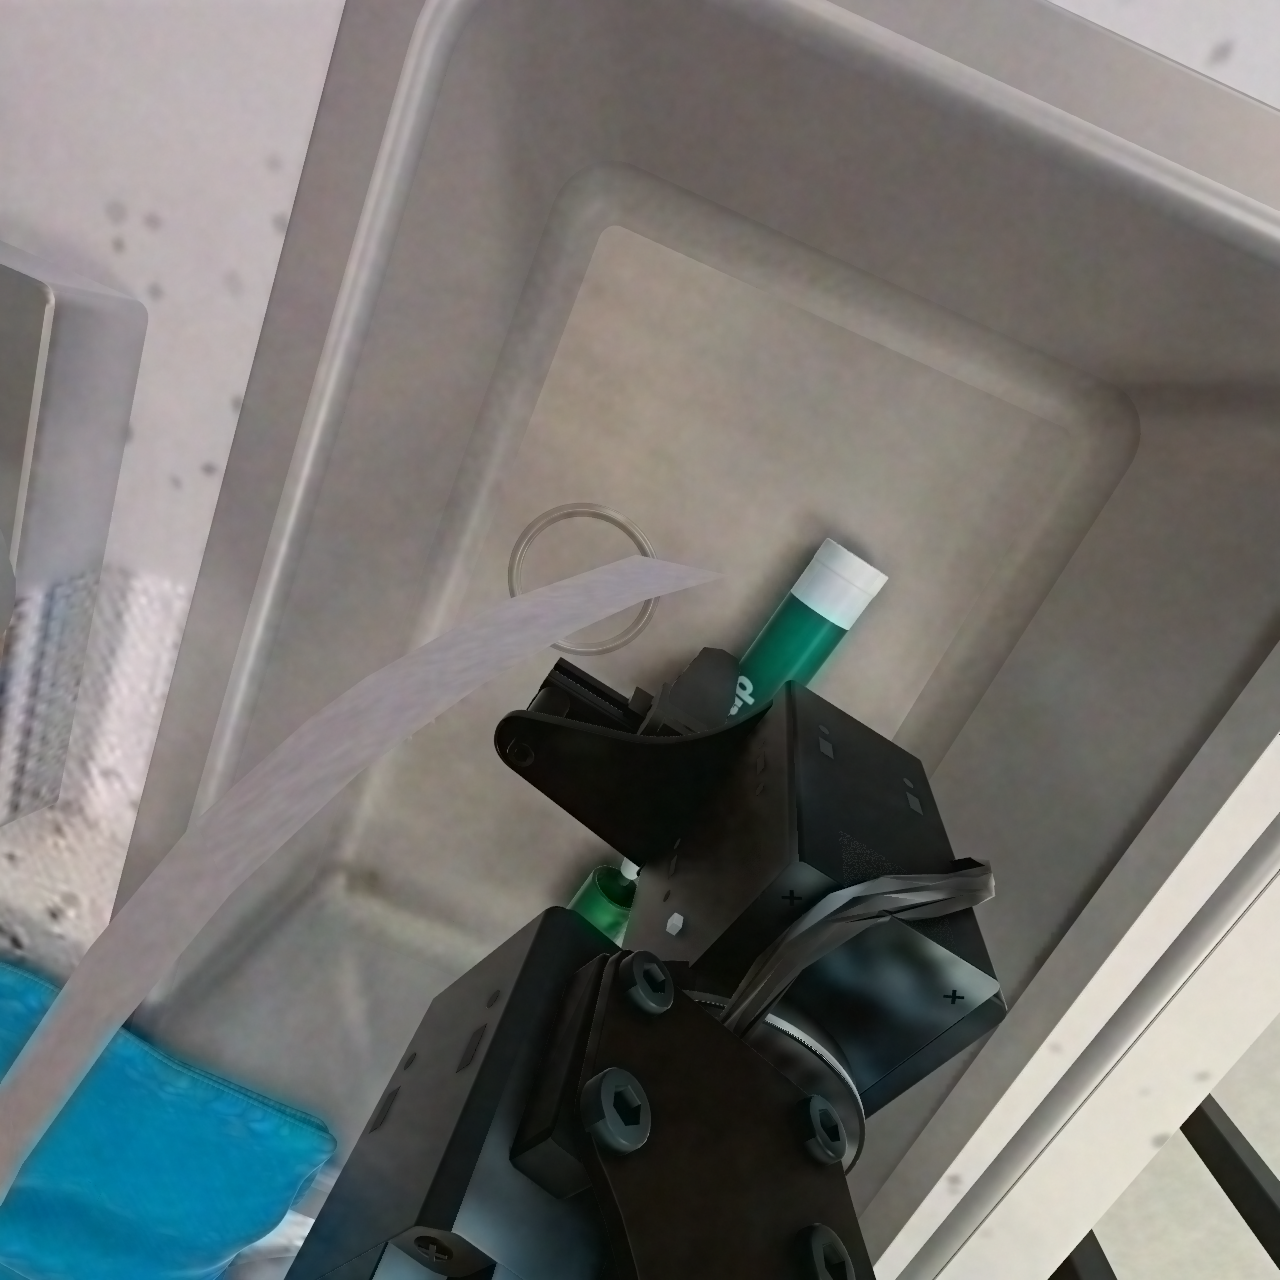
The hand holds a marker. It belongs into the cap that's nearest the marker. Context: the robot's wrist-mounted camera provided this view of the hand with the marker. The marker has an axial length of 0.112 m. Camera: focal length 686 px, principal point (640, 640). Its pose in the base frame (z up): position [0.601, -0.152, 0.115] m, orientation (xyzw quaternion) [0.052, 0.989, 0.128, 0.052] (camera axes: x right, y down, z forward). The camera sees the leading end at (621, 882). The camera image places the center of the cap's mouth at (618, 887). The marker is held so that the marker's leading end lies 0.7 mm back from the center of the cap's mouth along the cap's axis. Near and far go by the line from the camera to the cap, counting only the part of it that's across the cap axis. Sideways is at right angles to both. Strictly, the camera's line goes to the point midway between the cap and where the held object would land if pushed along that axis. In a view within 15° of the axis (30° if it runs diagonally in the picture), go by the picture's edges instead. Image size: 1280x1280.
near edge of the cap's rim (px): (610, 899)
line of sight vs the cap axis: 57 degrees
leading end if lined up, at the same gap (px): (619, 885)
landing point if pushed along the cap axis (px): (620, 883)
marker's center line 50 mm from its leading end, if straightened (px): (716, 750)
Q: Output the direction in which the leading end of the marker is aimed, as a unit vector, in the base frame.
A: [0.62, 0.78, -0.01]
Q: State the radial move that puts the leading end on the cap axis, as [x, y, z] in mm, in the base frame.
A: [0.2, -0.2, 2.1]
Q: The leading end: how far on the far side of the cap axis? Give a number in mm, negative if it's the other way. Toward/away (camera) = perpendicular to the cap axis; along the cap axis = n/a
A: +2
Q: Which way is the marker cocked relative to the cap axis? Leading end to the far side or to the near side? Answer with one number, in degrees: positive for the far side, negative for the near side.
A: 0
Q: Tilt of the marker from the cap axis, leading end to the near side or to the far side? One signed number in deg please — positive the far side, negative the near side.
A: 0
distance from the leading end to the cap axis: 2 mm
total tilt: 0 degrees
